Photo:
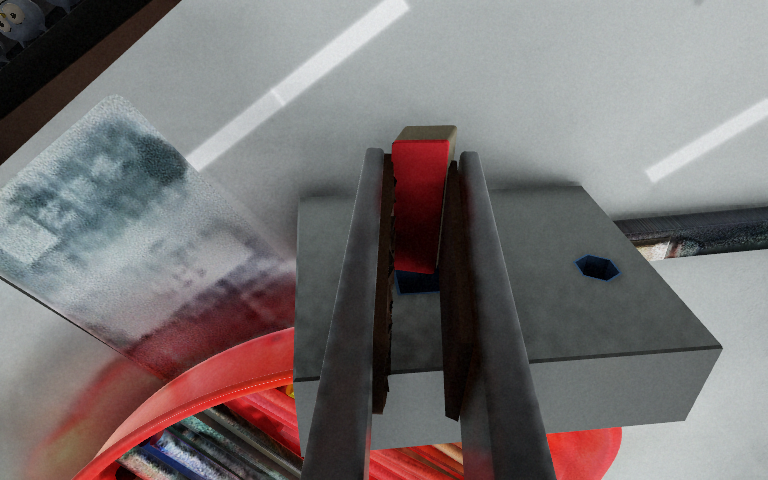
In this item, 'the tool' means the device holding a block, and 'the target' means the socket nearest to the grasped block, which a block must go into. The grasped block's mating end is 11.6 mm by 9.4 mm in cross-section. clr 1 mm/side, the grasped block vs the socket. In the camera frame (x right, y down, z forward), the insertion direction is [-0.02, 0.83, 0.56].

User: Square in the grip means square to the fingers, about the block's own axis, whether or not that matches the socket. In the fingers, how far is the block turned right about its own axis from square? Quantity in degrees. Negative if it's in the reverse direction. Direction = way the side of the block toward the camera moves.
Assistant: -16
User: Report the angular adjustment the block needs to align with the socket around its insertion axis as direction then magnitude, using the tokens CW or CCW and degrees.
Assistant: CCW 24
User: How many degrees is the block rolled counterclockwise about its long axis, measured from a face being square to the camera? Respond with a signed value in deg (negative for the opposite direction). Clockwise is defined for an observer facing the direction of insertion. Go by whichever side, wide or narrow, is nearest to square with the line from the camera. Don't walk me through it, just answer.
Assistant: -13
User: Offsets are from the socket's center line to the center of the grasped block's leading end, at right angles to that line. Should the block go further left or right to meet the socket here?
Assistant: right
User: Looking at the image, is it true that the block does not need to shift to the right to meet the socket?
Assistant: No
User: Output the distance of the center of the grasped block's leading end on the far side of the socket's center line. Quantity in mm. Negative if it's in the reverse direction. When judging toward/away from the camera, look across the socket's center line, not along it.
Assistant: -5.2
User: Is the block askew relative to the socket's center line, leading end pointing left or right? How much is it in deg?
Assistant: 0 deg
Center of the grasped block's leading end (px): x=415, y=262
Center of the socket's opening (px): x=423, y=277
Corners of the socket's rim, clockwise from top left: x=394, y=266, x=444, y=263, x=454, y=290, x=400, y=293
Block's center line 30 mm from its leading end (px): x=422, y=147
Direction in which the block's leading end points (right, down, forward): [-0.01, 0.83, 0.56]
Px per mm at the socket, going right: 3.9
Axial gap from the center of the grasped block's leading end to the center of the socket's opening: 8.7 mm
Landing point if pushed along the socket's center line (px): x=414, y=289
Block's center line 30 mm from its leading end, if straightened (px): x=423, y=148
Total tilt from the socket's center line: 1 deg
